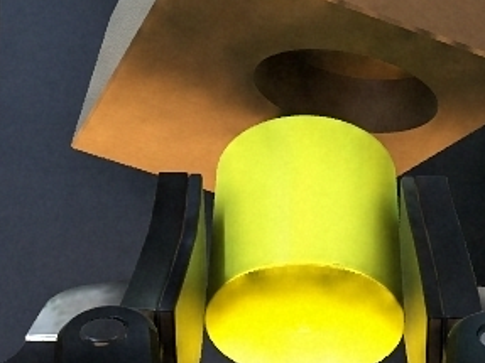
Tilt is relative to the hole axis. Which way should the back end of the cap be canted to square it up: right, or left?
It should be canted left.
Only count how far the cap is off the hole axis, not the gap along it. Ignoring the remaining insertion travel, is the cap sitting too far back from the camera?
No.
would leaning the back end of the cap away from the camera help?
yes
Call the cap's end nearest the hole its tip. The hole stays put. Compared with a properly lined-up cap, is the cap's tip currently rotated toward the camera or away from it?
The tip is rotated 23° away from the camera.
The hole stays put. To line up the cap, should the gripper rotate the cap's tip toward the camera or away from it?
Rotate the tip 23° toward the camera.
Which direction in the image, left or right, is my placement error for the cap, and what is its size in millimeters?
Left, 4 mm
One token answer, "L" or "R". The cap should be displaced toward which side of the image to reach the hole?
R
